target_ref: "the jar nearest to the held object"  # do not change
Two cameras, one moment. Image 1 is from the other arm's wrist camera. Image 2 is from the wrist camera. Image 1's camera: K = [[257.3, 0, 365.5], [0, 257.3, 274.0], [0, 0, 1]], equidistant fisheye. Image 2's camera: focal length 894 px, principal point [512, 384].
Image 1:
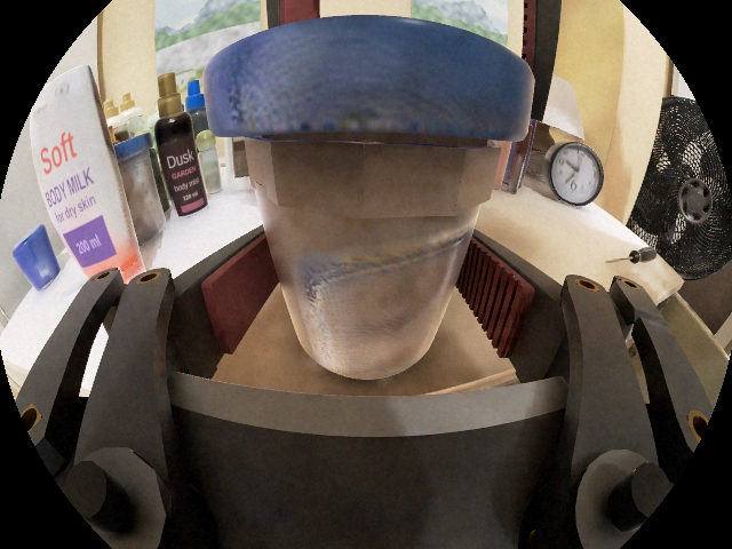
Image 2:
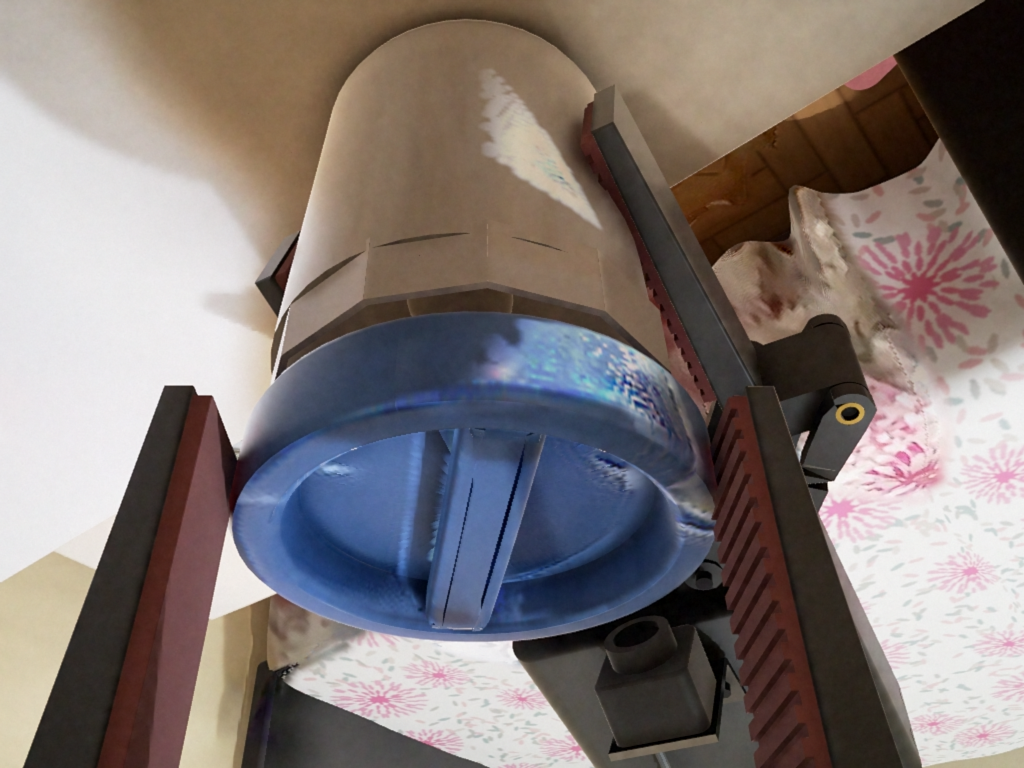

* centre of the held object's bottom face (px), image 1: [368, 111]
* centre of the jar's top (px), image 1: [373, 123]
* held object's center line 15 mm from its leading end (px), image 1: [368, 63]
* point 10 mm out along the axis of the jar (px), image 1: [374, 92]
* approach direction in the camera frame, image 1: [-0.02, 0.78, 0.63]
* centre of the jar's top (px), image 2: [472, 432]
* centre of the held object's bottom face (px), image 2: [478, 466]
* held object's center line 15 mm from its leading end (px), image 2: [478, 535]
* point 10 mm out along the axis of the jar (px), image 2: [472, 476]
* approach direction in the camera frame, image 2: [-0.03, -0.76, 0.65]
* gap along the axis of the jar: 3.9 mm
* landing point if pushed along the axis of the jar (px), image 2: [478, 449]
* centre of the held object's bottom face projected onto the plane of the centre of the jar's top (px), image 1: [368, 124]
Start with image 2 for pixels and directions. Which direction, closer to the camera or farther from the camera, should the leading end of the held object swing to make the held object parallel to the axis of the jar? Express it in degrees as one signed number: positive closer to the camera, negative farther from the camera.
-1
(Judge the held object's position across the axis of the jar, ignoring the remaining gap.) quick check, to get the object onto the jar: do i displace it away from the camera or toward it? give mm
toward the camera, 5.4 mm
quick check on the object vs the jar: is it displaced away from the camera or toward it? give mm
away from the camera, 5.4 mm
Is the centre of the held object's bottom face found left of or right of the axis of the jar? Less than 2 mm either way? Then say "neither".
neither
